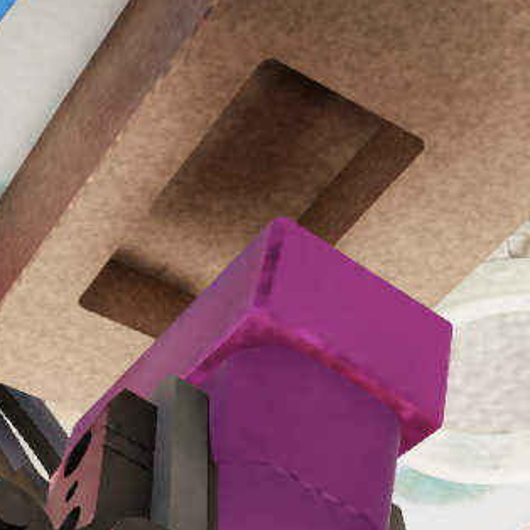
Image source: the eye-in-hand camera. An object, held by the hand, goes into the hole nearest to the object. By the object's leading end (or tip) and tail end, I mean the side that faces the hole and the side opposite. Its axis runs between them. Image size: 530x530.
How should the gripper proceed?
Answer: Tilt the object's tail end 11.3 deg to the right, pivoting on its leading end. Then guide it straight in.
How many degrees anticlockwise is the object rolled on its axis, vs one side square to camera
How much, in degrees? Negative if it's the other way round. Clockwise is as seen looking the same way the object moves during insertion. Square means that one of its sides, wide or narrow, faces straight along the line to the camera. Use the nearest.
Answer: -24.6
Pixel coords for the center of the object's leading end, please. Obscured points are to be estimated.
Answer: (247, 381)
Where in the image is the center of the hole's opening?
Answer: (241, 229)
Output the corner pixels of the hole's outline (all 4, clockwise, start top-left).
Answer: (266, 54), (429, 143), (221, 366), (74, 304)
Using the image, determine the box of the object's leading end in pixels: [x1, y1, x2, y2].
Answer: [69, 211, 459, 512]
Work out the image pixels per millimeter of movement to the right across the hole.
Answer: 5.8
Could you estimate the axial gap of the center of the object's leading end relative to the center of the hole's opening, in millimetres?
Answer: 35.6 mm
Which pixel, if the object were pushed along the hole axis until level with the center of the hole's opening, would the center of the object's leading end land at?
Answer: (243, 228)
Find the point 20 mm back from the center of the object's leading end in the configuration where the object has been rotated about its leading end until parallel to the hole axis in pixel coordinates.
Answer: (250, 483)
